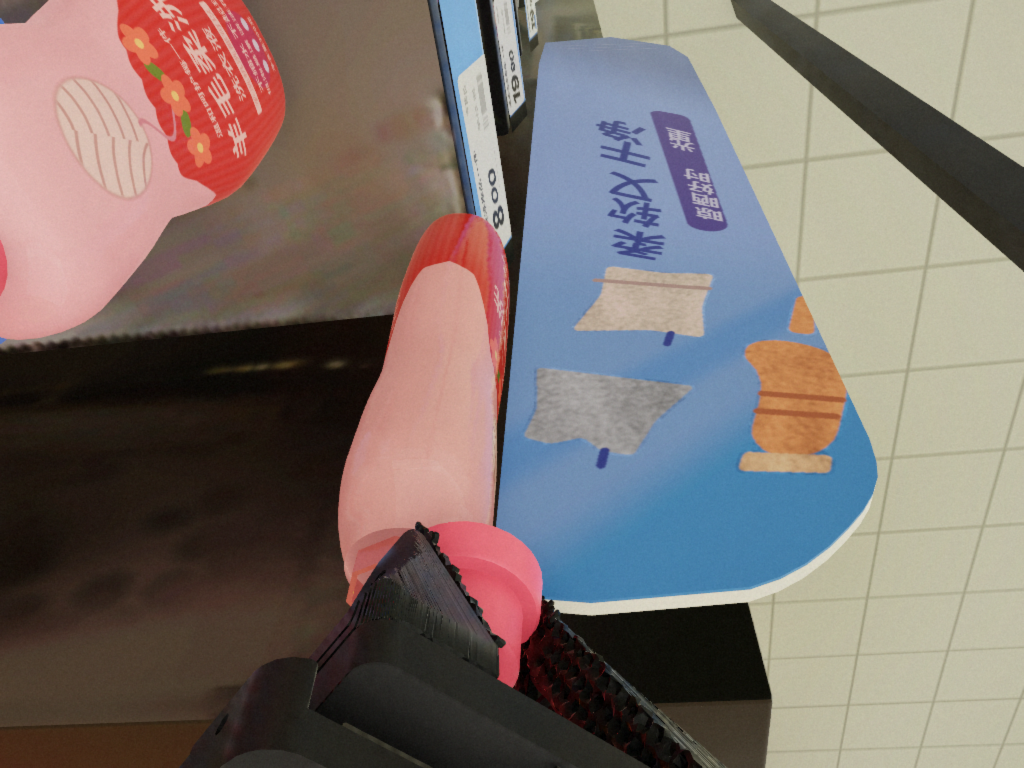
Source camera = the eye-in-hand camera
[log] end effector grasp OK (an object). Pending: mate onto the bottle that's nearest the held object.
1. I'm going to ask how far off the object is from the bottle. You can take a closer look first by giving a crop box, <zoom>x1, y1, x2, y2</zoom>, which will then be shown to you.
<zoom>260, 280, 710, 730</zoom>
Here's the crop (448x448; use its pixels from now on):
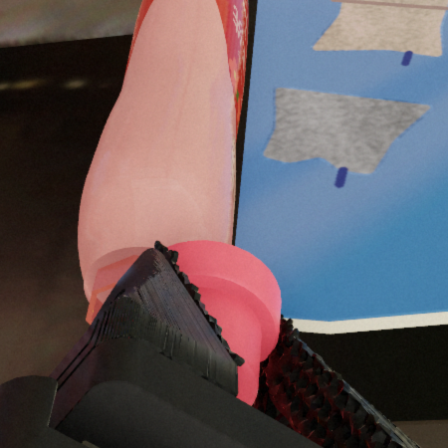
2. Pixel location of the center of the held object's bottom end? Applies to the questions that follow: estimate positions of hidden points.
(207, 298)
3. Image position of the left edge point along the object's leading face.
(134, 285)
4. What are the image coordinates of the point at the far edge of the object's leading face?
(197, 349)
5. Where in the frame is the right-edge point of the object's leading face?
(279, 310)
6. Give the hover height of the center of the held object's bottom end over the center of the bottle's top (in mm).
5.9
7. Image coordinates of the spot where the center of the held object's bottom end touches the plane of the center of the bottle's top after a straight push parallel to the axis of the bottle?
(209, 279)
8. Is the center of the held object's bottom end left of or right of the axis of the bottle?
right
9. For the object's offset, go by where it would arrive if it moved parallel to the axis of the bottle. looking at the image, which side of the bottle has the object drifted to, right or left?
right
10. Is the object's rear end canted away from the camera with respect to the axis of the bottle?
no
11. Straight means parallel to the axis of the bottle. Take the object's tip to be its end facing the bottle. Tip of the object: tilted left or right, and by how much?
Right by 2°
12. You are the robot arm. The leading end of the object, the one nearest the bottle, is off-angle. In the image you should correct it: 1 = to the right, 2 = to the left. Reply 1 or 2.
2
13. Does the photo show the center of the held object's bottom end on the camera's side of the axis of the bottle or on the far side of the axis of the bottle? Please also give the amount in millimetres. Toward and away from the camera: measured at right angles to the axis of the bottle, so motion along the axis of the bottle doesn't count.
18.3 mm to the camera's side
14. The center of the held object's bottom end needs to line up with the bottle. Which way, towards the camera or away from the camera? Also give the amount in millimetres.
18.3 mm away
